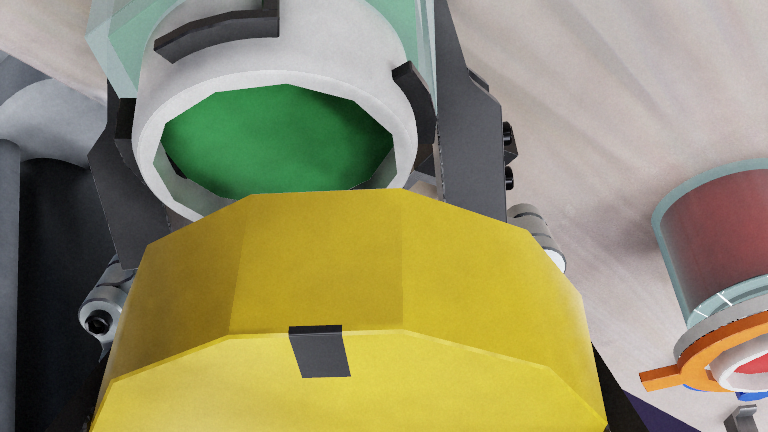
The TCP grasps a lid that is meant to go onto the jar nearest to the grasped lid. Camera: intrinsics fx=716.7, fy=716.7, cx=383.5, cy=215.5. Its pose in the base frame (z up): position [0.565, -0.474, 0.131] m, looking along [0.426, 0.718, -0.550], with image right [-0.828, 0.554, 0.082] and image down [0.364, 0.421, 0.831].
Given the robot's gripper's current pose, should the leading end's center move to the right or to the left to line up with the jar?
left
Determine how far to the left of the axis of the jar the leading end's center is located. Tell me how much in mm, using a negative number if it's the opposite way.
-10
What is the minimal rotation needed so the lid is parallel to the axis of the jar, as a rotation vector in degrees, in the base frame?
[-8, -1, 0]
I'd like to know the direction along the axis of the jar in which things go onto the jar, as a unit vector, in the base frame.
[0.00, 0.00, -1.00]
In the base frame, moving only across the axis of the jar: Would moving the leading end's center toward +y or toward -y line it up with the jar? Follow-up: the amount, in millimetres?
6 mm -y
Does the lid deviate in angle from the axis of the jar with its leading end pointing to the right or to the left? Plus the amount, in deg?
5° right
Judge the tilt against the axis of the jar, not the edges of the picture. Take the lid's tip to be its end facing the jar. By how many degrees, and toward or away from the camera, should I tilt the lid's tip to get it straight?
6 degrees, toward the camera.
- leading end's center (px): (353,332)
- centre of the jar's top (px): (278,168)
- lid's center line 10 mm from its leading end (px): (351,399)
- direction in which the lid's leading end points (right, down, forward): [0.00, -0.77, 0.64]
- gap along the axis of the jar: 29 mm
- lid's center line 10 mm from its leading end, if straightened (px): (358,401)
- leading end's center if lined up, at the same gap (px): (279,336)
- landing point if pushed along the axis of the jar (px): (343,167)
